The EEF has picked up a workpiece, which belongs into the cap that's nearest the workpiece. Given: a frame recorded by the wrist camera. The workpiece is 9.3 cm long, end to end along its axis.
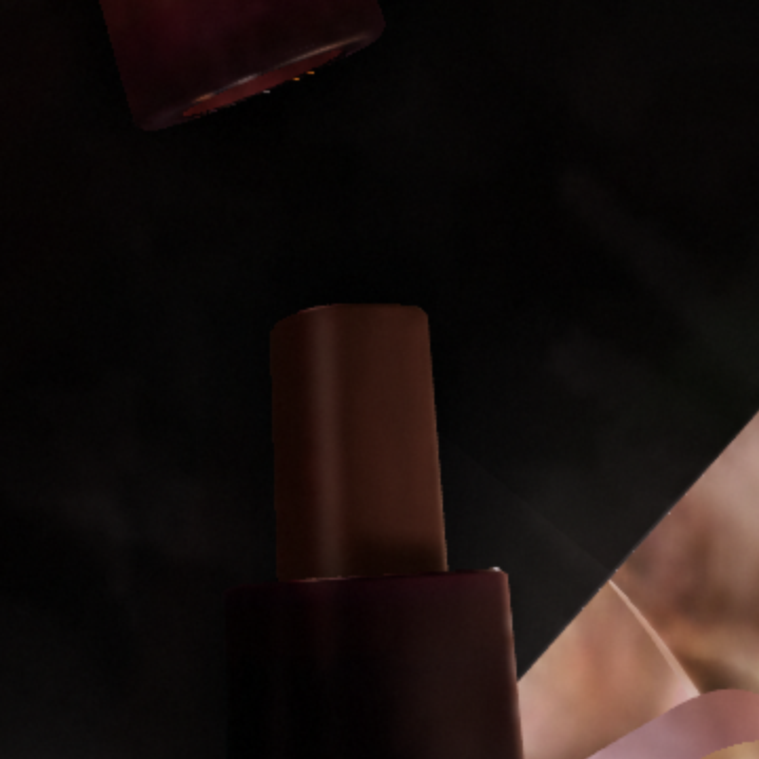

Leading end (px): (347, 318)
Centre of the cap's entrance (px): (261, 83)
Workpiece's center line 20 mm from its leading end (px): (363, 588)
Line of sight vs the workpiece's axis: 79°
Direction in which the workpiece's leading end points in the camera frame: [-0.06, -1.00, -0.04]
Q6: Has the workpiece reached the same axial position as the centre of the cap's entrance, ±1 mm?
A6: No
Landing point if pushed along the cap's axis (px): (266, 77)
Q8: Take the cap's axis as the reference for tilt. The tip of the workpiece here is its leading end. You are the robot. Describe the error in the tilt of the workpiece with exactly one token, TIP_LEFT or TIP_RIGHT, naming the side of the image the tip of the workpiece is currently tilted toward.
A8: TIP_RIGHT
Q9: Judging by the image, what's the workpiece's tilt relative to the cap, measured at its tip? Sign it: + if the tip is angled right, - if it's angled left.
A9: 15°
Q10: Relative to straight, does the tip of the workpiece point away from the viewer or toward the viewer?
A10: away
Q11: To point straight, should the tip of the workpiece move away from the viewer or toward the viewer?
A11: toward
